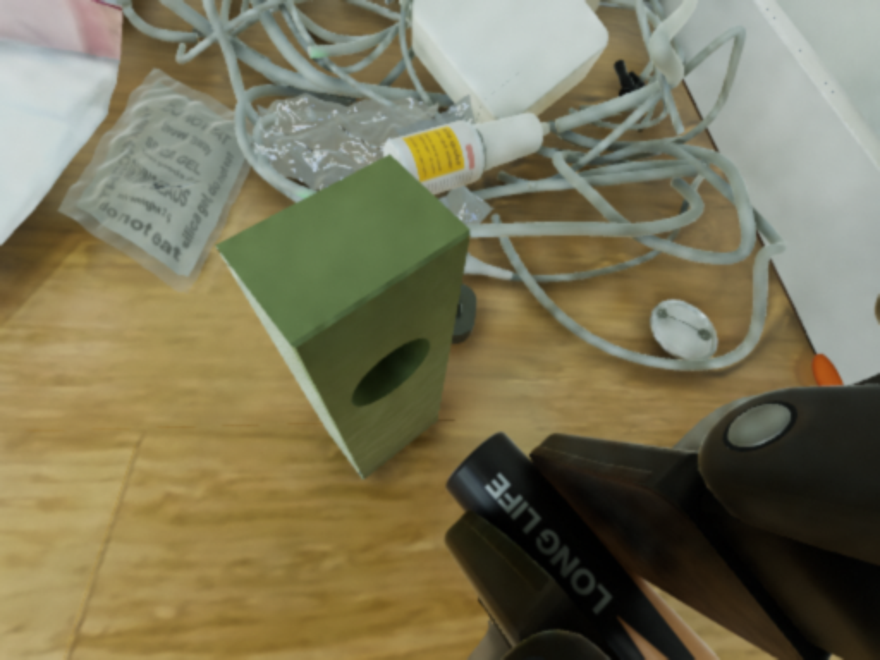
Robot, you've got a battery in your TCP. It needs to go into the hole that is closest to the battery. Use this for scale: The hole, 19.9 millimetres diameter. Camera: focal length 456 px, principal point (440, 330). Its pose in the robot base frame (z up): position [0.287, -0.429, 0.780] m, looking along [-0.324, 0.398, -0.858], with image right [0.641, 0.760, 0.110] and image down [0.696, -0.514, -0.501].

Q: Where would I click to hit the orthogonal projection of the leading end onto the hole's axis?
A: (469, 464)
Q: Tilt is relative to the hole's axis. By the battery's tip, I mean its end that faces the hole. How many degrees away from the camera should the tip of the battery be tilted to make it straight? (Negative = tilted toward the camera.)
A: -3.1°
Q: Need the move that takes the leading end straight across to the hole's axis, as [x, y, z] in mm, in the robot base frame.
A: [0.0, 0.3, -5.3]
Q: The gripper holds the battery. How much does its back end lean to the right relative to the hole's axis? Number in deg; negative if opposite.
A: 2.2
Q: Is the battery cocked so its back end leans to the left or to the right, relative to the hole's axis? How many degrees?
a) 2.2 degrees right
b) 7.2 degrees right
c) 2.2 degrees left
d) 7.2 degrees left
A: a
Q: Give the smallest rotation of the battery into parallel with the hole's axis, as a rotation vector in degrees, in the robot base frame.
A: [0, 4, -1]
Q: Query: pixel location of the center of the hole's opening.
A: (392, 373)
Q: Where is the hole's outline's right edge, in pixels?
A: (429, 341)
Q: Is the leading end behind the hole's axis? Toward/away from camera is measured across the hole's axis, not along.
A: No
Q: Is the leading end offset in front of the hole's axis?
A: Yes
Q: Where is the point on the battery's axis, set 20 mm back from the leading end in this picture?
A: (559, 553)
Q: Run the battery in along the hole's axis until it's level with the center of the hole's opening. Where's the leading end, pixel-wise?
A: (391, 362)
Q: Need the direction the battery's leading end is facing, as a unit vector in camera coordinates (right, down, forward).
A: [-0.66, -0.65, 0.37]
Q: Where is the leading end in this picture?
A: (473, 458)
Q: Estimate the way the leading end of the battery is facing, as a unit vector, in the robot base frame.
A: [-1.00, -0.02, -0.06]
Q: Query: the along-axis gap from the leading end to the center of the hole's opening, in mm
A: 23.5
